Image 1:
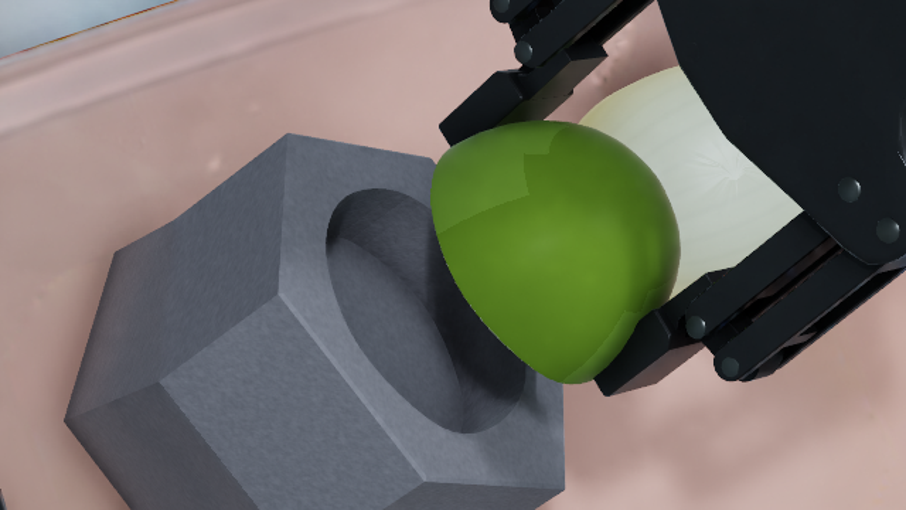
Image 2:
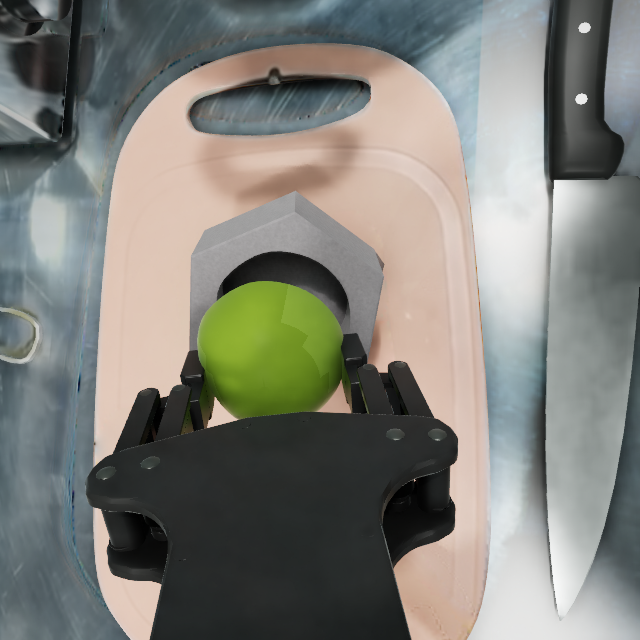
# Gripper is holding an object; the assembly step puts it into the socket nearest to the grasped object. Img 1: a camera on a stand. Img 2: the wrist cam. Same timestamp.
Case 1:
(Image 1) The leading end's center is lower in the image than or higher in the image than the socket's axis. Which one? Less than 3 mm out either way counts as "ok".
Lower
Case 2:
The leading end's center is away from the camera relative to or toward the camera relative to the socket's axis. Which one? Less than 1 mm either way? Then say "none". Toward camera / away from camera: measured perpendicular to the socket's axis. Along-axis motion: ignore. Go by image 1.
none
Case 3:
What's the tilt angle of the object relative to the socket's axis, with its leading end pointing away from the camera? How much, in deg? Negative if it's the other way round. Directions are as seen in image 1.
1
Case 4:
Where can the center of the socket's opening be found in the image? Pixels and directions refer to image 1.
(429, 310)
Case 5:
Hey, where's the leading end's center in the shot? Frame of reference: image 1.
(532, 262)
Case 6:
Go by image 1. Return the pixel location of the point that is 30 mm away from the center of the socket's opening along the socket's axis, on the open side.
(540, 231)
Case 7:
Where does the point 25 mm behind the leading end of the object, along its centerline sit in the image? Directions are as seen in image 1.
(626, 195)
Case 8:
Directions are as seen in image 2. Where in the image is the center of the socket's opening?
(283, 316)
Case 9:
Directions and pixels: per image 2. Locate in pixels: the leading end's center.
(272, 350)
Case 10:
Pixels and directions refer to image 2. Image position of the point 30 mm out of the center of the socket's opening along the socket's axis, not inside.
(281, 354)
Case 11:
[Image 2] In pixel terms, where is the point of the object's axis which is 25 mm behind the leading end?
(268, 387)
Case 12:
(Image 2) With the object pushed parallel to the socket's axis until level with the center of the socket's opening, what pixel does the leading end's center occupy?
(275, 320)
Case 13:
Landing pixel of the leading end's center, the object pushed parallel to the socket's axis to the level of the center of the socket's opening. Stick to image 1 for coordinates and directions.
(442, 325)
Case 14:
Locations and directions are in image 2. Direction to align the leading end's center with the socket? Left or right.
Right
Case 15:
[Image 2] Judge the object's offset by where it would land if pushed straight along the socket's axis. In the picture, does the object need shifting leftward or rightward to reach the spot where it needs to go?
It needs shifting rightward.
